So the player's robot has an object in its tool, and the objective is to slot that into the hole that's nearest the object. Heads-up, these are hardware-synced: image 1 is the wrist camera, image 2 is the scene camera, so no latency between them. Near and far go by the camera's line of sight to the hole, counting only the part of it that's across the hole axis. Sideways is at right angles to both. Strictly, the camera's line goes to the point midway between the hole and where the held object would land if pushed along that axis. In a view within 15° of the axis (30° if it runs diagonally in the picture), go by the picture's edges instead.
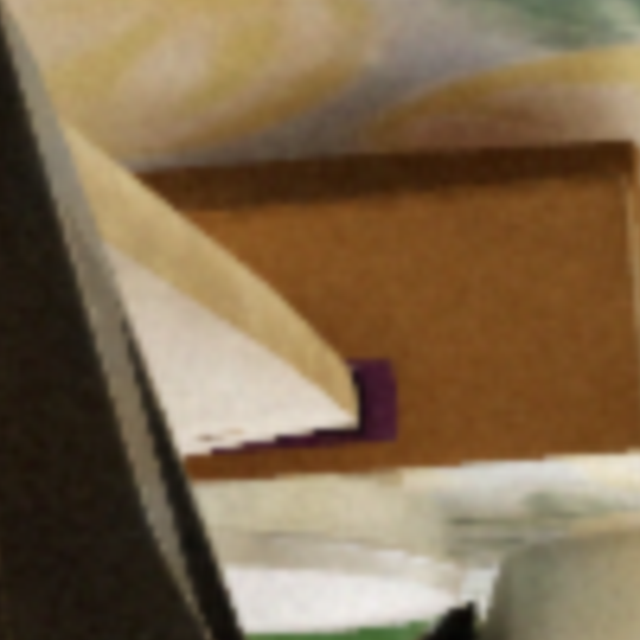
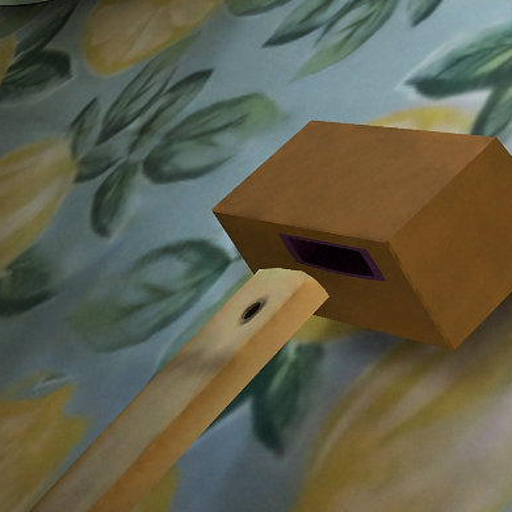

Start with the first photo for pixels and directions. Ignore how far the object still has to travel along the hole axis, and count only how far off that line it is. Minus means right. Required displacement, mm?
1.6 mm
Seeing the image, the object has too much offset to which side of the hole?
The right
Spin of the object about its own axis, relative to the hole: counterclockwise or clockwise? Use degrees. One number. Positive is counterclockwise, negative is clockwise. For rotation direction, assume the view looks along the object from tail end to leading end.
8
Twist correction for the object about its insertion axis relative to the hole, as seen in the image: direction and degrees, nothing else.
clockwise 8°
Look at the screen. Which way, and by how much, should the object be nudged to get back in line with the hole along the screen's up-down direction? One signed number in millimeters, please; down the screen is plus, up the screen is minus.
-0.8 mm
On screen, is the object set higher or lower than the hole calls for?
lower
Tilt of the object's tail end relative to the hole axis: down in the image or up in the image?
up
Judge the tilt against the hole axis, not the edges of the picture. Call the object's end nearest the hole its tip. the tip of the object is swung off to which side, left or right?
left
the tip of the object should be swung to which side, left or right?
right
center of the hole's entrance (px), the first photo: (238, 408)
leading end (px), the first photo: (238, 416)
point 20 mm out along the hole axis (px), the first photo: (198, 409)
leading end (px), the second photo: (299, 277)
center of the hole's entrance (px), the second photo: (330, 257)
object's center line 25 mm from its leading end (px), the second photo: (218, 362)
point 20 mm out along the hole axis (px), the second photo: (265, 319)
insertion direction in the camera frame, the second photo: [0.67, -0.63, 0.41]
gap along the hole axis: 7.9 mm
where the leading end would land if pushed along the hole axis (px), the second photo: (324, 253)
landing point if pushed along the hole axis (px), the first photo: (253, 416)
